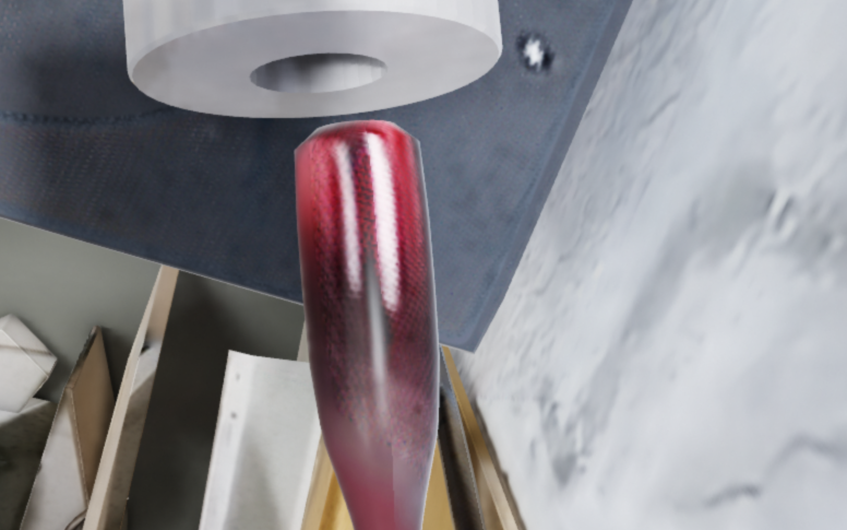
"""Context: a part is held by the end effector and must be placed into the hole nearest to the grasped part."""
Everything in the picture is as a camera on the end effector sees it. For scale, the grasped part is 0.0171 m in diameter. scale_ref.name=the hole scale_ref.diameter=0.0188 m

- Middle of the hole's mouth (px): (319, 74)
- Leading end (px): (355, 128)
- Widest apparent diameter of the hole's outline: 139 px
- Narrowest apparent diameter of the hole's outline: 39 px
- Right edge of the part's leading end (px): (409, 124)
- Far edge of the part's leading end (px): (355, 137)
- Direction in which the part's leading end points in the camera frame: [-0.08, -1.00, 0.05]
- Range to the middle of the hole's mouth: 12.5 cm
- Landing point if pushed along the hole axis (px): (350, 61)
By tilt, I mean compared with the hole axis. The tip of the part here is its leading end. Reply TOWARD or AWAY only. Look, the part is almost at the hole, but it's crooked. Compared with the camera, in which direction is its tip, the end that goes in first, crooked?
TOWARD
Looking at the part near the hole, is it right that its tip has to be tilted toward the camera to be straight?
No
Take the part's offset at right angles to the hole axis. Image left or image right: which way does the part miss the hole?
Image right
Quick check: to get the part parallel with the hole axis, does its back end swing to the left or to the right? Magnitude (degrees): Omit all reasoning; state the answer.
0°
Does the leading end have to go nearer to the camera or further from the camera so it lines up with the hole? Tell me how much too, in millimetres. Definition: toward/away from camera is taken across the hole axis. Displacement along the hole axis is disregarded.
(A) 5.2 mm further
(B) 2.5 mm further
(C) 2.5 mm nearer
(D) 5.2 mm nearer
A
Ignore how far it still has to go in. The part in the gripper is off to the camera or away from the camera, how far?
To the camera, 5.2 mm.
